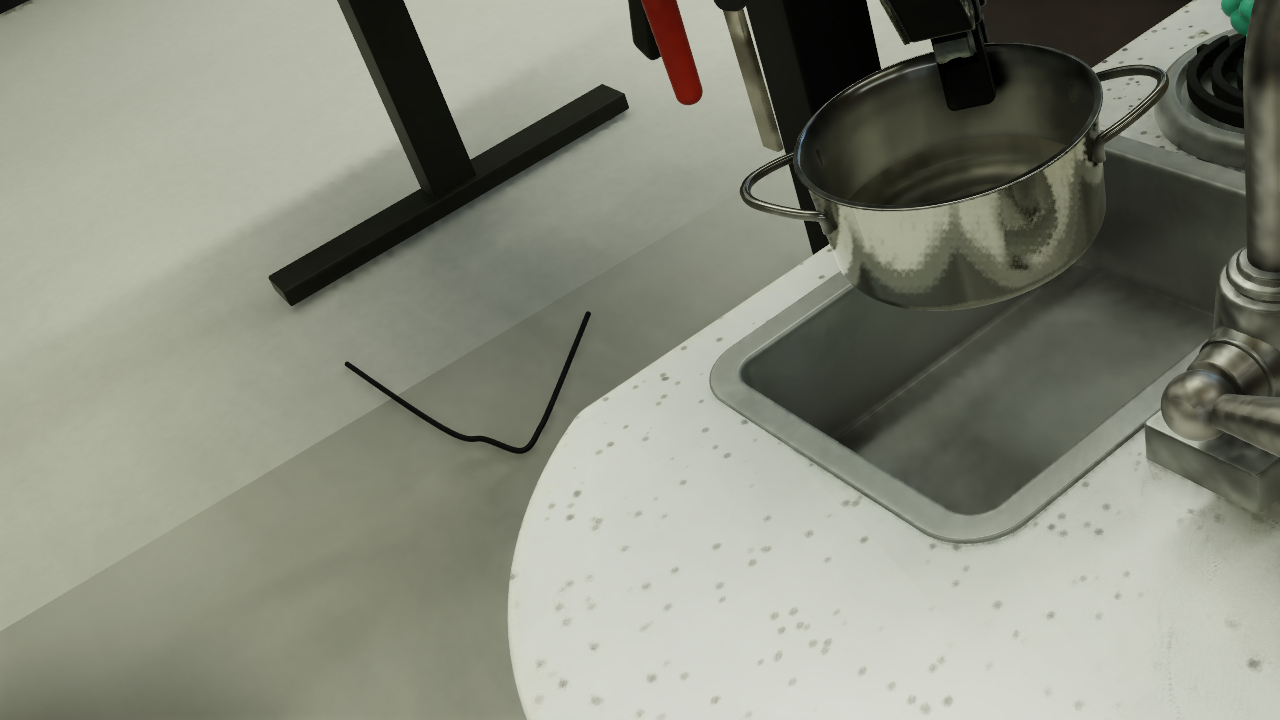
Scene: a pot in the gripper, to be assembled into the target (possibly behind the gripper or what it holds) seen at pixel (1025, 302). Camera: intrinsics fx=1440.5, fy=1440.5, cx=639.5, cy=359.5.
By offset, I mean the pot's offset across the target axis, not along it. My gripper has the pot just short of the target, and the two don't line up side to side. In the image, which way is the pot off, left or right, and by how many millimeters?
Left, 18.6 mm
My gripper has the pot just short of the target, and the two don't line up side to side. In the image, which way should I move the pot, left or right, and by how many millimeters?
Right, 18.6 mm
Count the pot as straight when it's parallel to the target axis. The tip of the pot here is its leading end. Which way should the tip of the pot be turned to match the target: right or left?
Left
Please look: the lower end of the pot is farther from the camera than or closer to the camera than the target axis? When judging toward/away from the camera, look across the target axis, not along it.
Farther
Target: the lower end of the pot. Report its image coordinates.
(970,239)
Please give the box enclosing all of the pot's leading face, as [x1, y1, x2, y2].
[854, 173, 1091, 312]
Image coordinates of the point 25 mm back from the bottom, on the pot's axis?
(959,192)
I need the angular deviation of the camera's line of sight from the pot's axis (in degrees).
56
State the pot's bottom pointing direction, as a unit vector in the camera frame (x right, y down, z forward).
[0.31, 0.76, 0.57]
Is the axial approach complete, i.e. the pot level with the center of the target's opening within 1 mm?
No
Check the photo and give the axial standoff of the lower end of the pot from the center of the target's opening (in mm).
31.7
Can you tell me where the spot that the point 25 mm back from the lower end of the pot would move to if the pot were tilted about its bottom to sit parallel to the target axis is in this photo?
(961,191)
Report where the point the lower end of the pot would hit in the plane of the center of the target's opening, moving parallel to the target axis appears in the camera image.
(981,295)
